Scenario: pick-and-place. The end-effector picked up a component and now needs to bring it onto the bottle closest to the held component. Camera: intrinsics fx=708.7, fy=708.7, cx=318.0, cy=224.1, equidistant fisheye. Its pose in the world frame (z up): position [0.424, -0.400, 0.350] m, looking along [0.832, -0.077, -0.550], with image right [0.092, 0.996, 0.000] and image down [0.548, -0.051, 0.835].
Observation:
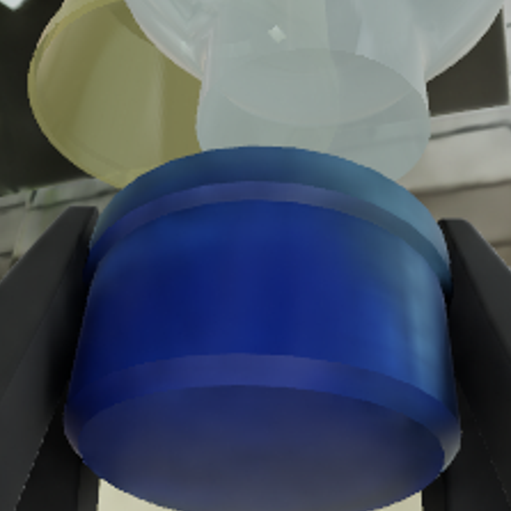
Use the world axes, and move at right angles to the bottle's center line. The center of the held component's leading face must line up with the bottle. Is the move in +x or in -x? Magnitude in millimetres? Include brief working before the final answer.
Move right ≈ 4.3 mm, along [0.14, 0.99, 0.00]
Move away from the camera ≈ -1.5 mm, along [0.99, -0.14, 0.00]
x: 4.3 × 0.14 + -1.5 × 0.99 = -0.9 mm
So: -x, 0.9 mm
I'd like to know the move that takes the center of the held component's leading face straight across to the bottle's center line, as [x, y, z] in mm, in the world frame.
[-0.9, 4.5, 0.0]
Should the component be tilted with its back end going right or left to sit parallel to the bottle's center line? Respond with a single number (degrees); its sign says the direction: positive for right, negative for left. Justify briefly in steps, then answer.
Leading end at (268, 279)
20 mm back along its center line: (260, 470)
If it were straight, that would be at (261, 479)
The difference has a component of 0.0 px left
At about 11.78 px/mm, that's 0.0 / 11.78 = 0.0 mm
Its back end leans asin(0.0 / 20) = 0° that way
So: 0
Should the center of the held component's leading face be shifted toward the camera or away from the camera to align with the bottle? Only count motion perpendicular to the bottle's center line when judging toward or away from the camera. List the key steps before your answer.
Leading end at (268, 279), bottle at (313, 135)
Gap along the axis ≈ 17.4 mm
Pushed straight on, it lands at (274, 143)
Its miss has a component of 8.8 px away from the camera
Scale that way ≈ 5.79 px/mm
Offset = 8.8 / 5.79 = 1.5 mm
So: Toward
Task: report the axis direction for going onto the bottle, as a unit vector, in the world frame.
[0.00, 0.00, -1.00]
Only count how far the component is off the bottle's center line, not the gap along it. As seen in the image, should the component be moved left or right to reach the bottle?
Right
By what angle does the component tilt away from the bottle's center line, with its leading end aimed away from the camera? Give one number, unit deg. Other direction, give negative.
+8
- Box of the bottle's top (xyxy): [194, 49, 430, 202]
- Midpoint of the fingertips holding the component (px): (267, 250)
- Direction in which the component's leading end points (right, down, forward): [-0.01, -0.75, 0.66]
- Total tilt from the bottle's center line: 8°
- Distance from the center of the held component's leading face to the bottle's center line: 4.6 mm
